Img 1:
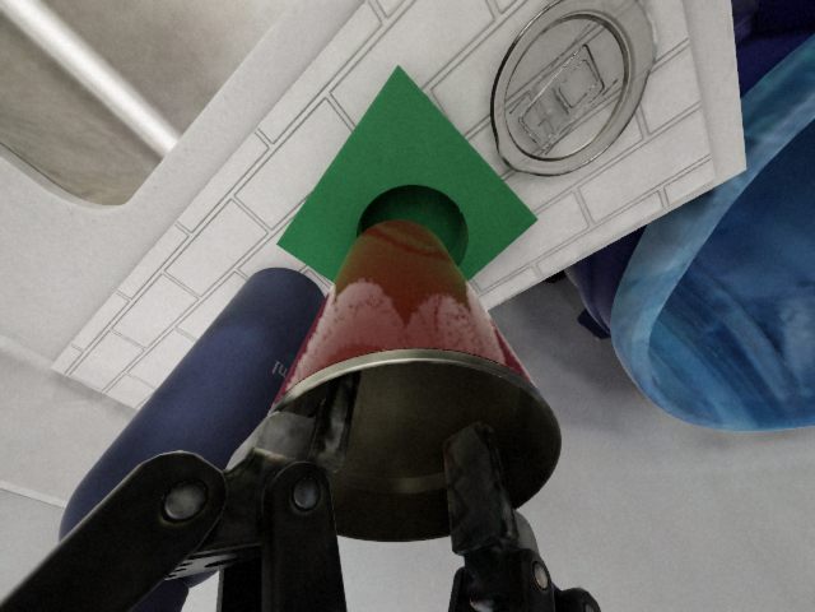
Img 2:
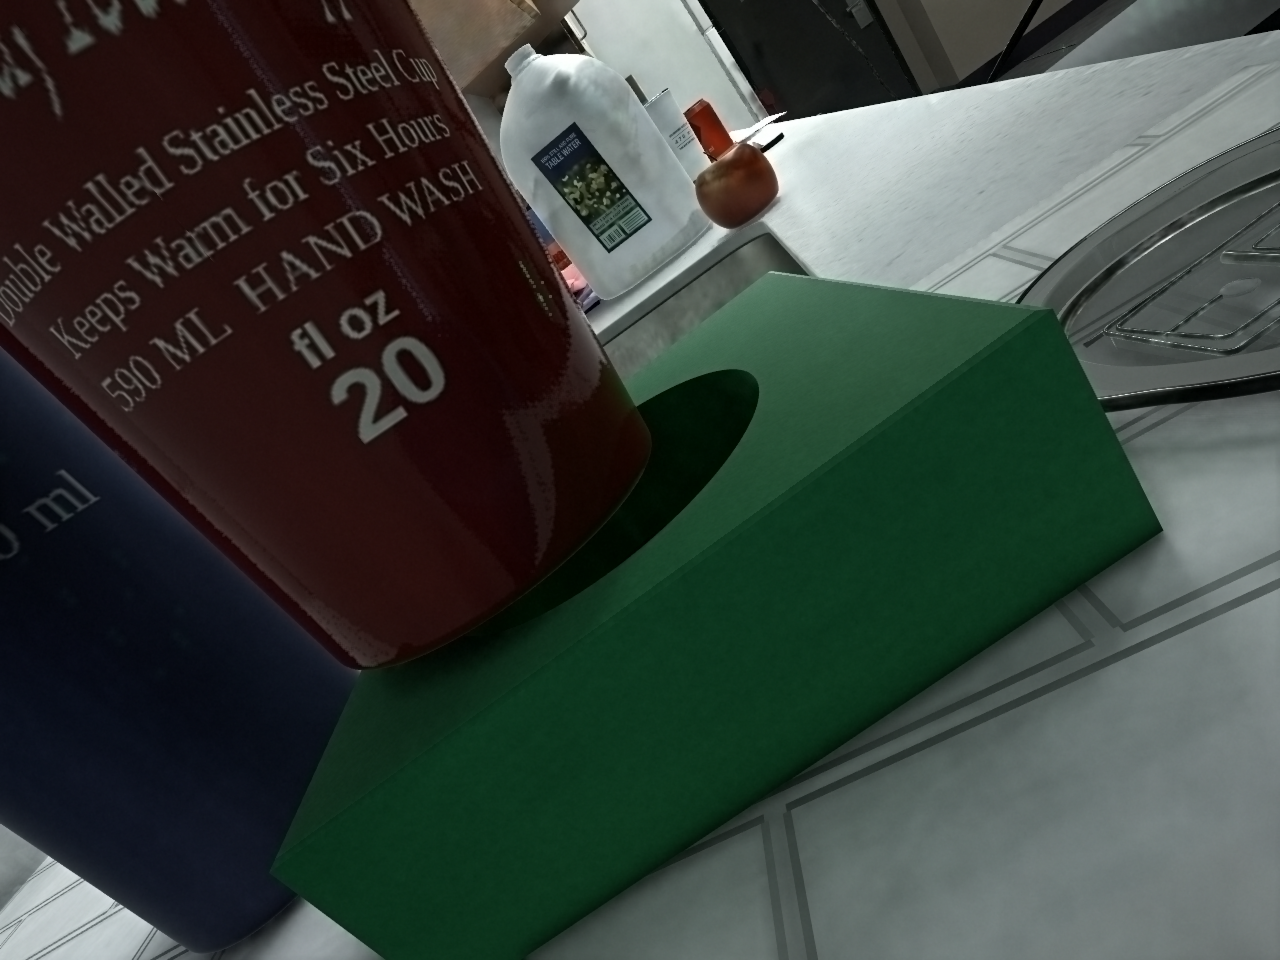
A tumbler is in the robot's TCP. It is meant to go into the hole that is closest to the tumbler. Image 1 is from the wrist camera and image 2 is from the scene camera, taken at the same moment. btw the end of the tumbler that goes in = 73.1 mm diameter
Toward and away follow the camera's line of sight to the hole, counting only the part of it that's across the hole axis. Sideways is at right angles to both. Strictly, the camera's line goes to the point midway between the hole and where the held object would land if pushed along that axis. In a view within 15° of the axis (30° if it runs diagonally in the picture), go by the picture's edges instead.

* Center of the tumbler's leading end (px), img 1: [398, 269]
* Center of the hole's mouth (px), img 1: [412, 243]
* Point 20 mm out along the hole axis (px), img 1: [412, 256]
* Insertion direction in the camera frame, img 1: [-0.01, -0.58, 0.82]
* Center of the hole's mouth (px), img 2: [595, 489]
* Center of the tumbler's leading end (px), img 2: [501, 538]
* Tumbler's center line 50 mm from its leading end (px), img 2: [326, 311]
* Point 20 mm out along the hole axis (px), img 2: [530, 410]
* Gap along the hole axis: 5 mm
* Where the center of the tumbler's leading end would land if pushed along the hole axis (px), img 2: [517, 555]
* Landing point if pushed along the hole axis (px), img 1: [398, 266]
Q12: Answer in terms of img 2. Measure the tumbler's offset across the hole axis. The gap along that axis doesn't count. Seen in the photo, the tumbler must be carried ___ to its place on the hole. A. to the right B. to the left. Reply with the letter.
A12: A
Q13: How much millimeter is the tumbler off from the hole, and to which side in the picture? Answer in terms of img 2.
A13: 20 mm to the left
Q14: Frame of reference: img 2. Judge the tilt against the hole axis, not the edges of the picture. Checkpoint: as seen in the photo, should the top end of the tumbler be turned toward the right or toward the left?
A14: left
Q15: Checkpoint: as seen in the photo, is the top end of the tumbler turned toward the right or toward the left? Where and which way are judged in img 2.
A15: right
